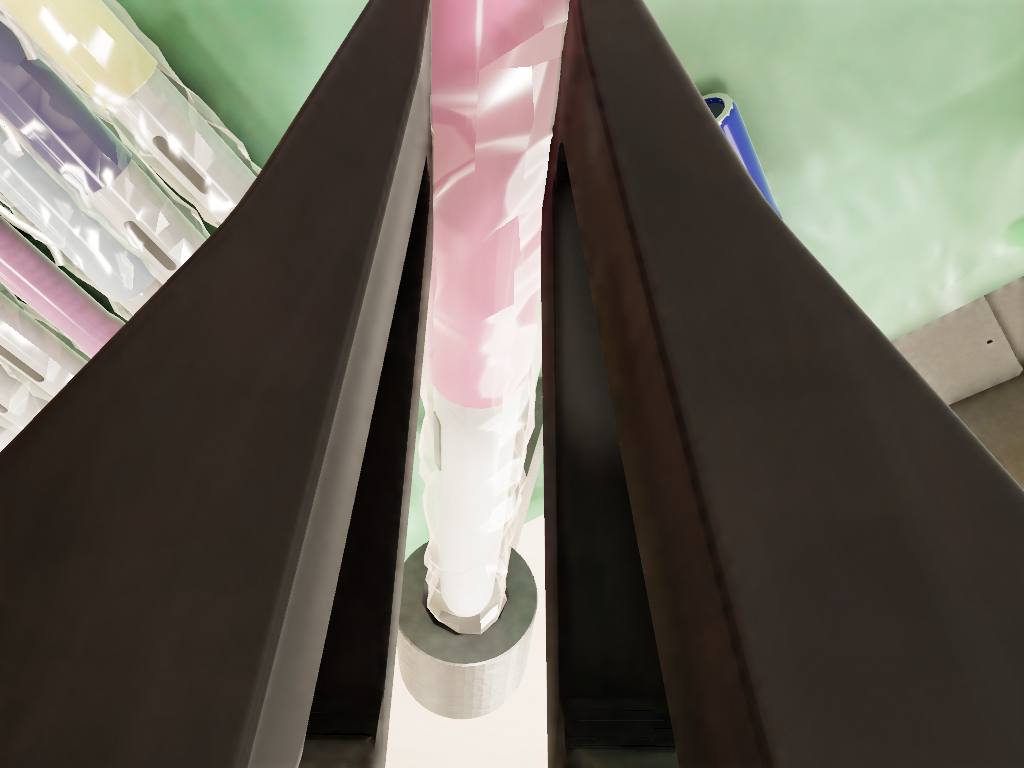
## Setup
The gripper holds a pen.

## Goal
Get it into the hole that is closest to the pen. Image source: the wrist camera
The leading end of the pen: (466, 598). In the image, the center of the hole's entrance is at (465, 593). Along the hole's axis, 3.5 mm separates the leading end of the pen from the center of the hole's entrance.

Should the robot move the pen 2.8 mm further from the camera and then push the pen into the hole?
Not yet. Tilt the pen's rear end 5.5° further from the camera, pivoting on its leading end. Then make that move, and guide it straight in.
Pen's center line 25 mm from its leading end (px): (469, 547)
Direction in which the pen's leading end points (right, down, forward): [-0.07, 0.59, 0.80]
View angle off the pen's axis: 21.1°
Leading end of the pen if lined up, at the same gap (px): (465, 585)
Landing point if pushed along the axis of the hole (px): (466, 605)
